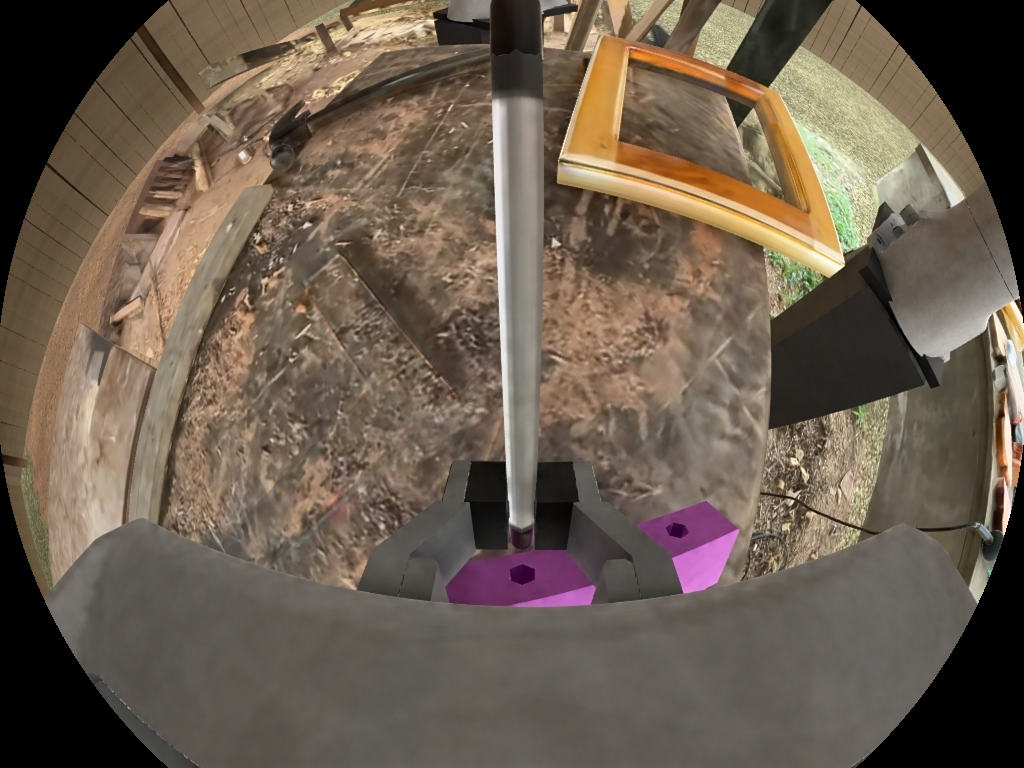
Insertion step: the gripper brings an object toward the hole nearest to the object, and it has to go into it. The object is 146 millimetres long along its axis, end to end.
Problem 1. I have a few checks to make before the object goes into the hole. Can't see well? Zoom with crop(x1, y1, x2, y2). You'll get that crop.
crop(400, 420, 590, 610)
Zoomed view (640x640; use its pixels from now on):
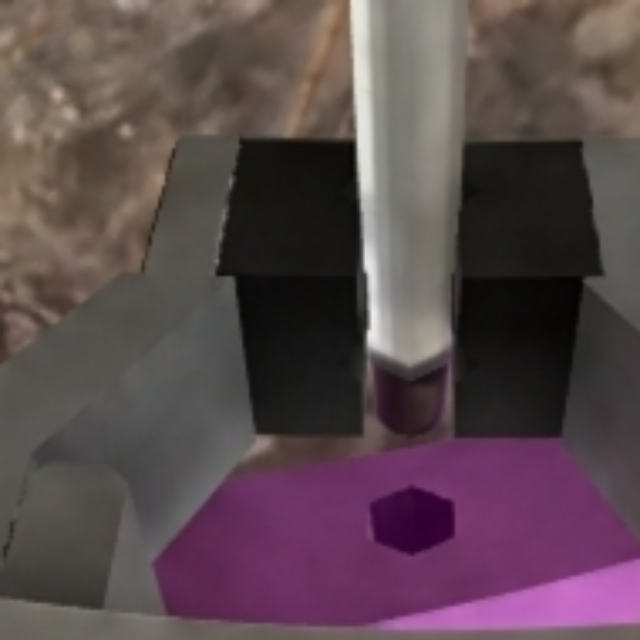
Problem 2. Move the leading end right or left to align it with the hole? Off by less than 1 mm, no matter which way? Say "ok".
ok
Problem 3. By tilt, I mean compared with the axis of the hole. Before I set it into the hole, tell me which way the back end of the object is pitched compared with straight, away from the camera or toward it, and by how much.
Toward the camera by 17.5°
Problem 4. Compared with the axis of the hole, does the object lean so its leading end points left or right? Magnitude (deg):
left, 1.0°
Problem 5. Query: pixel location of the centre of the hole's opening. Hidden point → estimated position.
(411, 519)
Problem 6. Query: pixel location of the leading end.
(410, 411)
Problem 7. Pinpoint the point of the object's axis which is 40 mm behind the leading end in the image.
(410, 139)
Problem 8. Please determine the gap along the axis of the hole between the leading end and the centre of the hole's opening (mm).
16.1 mm
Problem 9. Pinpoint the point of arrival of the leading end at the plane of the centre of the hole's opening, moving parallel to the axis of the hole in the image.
(414, 518)
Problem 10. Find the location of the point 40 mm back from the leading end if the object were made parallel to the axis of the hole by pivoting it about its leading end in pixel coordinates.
(396, 43)
